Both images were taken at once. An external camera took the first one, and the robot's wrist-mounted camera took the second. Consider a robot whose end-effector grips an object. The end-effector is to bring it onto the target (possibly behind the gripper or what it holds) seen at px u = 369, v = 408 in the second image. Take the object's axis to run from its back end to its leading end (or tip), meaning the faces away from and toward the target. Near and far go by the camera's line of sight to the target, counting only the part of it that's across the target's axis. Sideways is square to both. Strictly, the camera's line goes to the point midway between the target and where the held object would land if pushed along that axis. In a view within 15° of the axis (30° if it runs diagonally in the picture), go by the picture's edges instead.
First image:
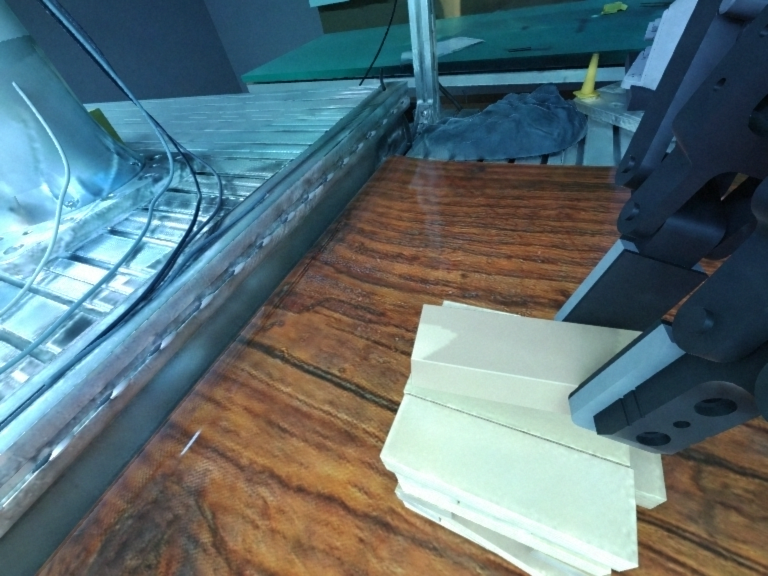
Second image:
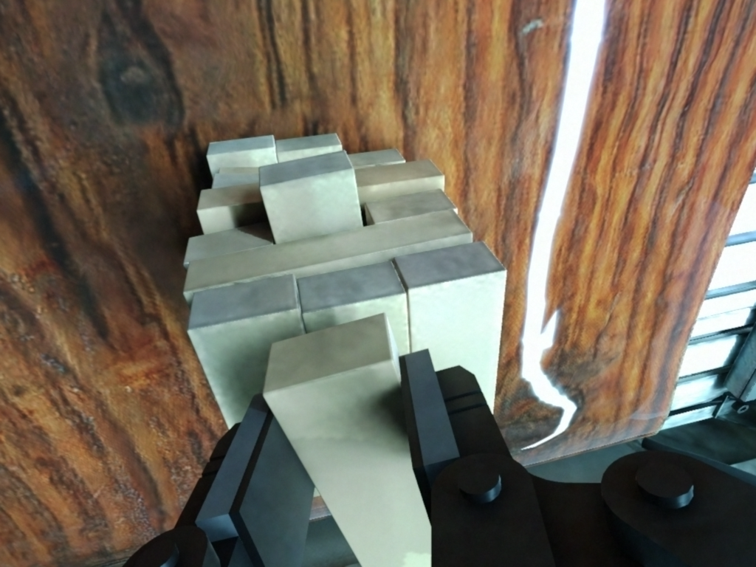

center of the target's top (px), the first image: (508, 392)
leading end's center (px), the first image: (528, 374)
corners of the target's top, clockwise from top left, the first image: (423, 339), (629, 392), (632, 468), (402, 391)
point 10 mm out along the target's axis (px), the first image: (511, 378)
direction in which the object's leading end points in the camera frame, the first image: [0.06, 0.76, 0.65]
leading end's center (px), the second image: (375, 441)
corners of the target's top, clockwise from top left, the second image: (299, 313), (407, 291), (418, 475), (341, 494)
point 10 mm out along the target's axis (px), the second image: (376, 438)
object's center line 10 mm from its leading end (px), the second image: (379, 477)
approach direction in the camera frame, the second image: [-0.21, -0.56, 0.80]
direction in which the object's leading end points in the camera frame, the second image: [-0.08, -0.53, 0.85]
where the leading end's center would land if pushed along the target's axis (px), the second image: (364, 398)
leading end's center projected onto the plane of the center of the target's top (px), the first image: (522, 394)

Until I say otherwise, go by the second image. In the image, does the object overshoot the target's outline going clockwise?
No.

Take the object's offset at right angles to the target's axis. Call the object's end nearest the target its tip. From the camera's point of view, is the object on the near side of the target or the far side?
The near side.

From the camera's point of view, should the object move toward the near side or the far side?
Toward the far side.

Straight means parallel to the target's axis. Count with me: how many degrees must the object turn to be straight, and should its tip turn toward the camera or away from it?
4 degrees, toward the camera.

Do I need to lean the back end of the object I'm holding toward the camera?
No.

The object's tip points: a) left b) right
b

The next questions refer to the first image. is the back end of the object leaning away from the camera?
yes

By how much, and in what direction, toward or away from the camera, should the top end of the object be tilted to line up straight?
7° toward the camera
